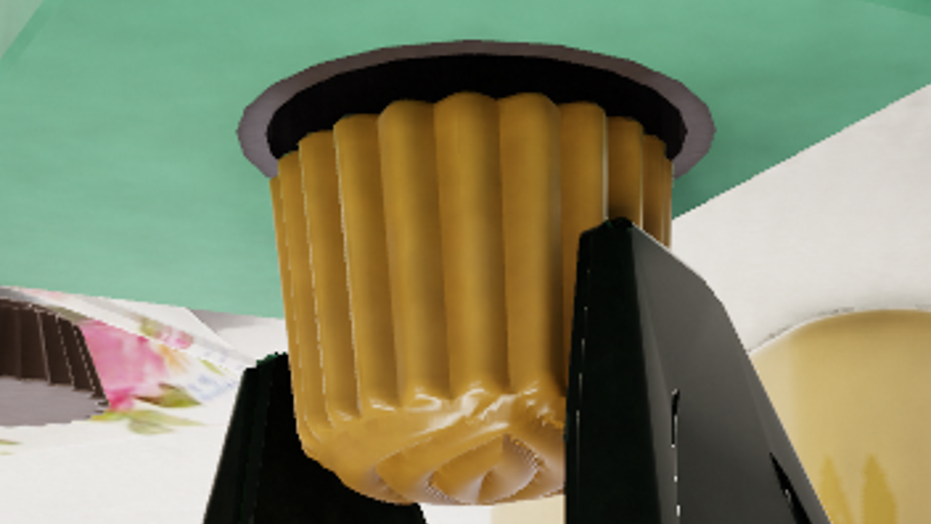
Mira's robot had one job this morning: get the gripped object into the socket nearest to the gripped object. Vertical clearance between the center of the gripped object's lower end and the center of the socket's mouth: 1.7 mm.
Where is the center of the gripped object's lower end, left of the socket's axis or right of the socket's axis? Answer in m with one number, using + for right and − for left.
0.000
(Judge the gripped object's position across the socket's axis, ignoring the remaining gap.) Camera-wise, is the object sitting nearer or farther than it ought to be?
farther
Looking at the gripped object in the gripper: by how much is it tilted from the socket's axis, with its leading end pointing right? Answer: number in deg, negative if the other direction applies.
-2
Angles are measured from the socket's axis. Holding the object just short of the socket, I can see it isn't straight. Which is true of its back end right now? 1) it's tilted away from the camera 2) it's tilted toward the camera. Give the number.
2
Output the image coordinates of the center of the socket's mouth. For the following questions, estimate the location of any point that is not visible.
[477, 142]
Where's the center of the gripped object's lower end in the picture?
[472, 175]
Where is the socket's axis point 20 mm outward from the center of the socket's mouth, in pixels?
[478, 424]
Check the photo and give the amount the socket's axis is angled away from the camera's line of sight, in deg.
69°
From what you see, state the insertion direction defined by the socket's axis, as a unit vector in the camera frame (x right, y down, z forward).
[-0.03, -0.94, 0.34]
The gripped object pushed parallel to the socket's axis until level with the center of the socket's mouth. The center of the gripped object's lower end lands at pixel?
[472, 153]
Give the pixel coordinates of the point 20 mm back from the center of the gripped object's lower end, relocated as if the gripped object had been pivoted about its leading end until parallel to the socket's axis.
[472, 456]
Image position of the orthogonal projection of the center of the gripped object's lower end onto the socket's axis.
[477, 165]
